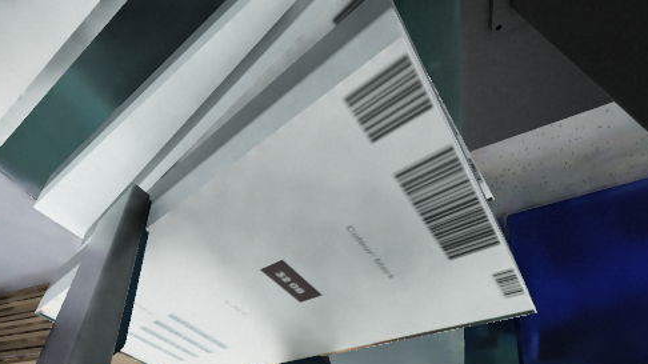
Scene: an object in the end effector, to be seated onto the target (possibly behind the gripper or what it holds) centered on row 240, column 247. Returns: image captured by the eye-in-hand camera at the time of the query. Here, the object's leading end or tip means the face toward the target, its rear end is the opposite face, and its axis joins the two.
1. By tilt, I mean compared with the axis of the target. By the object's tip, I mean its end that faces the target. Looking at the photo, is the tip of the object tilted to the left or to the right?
To the right.
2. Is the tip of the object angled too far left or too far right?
Too far right
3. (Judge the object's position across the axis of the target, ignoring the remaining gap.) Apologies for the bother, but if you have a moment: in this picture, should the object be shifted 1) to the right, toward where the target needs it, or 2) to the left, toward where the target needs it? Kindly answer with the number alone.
1
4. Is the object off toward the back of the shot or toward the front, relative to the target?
Toward the front
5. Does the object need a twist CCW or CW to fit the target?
It needs a 2° twist CCW.
